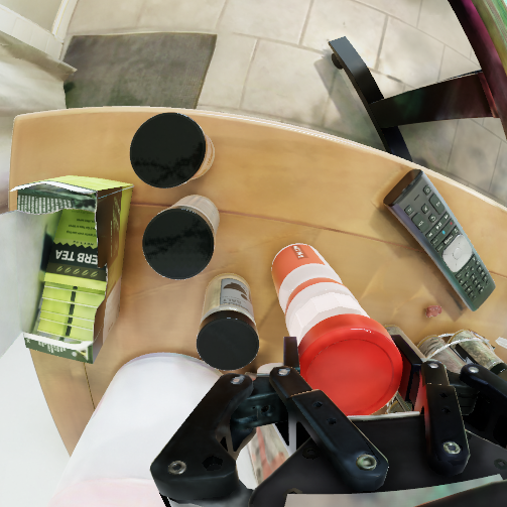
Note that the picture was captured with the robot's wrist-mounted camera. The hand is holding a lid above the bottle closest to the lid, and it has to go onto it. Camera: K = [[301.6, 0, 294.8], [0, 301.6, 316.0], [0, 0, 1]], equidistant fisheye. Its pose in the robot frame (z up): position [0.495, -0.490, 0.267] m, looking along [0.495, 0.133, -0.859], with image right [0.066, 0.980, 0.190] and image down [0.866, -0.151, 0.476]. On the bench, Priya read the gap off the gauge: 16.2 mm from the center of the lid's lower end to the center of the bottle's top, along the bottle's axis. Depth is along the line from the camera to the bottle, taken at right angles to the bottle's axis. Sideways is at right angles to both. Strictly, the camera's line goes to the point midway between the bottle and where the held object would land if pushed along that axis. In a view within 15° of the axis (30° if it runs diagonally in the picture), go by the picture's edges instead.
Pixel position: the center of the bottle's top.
(336, 341)
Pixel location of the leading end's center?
(345, 360)
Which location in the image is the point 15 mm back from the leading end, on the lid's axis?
(349, 374)
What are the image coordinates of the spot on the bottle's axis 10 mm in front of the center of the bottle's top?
(341, 351)
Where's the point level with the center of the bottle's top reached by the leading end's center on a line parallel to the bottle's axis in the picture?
(336, 344)
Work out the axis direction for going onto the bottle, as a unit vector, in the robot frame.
[0.00, 0.00, -1.00]
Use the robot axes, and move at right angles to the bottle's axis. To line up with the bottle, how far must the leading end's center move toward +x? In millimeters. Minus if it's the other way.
-1.9
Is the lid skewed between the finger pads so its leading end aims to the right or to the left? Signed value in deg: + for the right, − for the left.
2.5
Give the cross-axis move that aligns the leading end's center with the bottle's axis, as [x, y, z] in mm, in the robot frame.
[-1.9, -0.5, 0.0]
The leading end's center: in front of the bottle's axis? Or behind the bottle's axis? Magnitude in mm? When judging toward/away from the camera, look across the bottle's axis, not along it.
Behind, 1.9 mm
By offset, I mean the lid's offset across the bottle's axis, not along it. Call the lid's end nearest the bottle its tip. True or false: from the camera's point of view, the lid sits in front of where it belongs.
False
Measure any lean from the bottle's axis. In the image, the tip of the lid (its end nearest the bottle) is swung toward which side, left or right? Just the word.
right
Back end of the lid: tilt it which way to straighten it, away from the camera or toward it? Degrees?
Away from the camera, 13.4°
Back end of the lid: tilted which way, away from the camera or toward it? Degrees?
Toward the camera, 13.4°
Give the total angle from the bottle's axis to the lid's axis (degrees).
14.8°
